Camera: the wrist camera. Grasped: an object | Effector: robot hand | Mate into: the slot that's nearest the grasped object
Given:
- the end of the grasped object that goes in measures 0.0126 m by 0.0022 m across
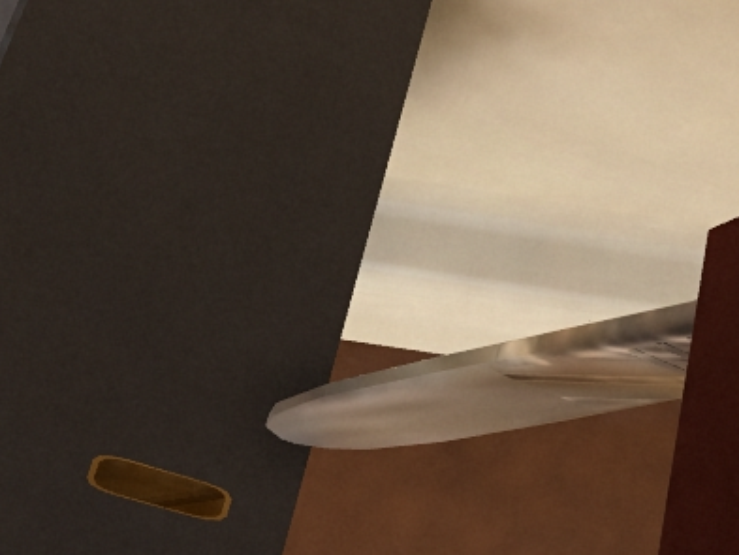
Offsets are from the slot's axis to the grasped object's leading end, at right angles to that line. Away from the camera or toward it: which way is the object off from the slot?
away
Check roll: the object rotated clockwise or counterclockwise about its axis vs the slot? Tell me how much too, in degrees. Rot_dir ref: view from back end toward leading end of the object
clockwise, 1 degree
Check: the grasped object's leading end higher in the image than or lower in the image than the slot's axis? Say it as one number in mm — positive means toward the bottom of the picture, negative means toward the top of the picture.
-3.0
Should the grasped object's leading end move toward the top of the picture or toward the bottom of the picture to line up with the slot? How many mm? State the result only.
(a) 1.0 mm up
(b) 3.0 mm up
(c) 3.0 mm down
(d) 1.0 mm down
c
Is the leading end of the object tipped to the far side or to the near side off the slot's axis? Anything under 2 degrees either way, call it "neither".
far side
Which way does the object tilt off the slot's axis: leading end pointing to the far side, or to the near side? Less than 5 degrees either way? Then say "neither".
neither
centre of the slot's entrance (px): (161, 488)
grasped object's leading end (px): (289, 432)
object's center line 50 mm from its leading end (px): (635, 362)
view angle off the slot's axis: 28 degrees
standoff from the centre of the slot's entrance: 15.4 mm
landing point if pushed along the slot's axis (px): (202, 449)
